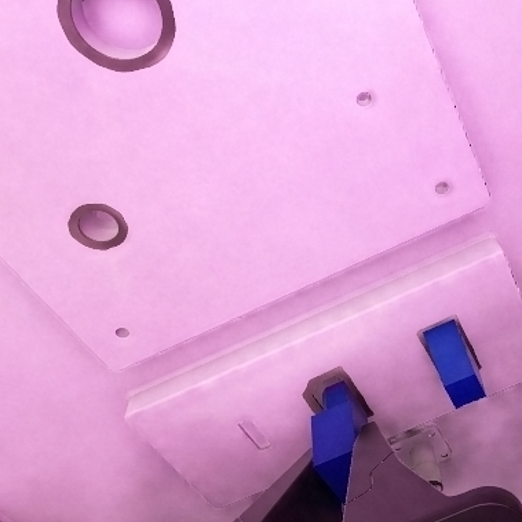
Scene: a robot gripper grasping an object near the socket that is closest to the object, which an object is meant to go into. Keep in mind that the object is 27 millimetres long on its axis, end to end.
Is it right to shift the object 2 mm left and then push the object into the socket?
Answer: Yes. It's already straight, so go ahead.
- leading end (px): (343, 402)
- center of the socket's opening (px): (335, 400)
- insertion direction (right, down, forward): [-0.14, -0.49, 0.86]
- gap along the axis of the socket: 1 mm
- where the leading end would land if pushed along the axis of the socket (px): (343, 401)
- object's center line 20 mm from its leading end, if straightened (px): (349, 459)
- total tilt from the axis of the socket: 0 deg
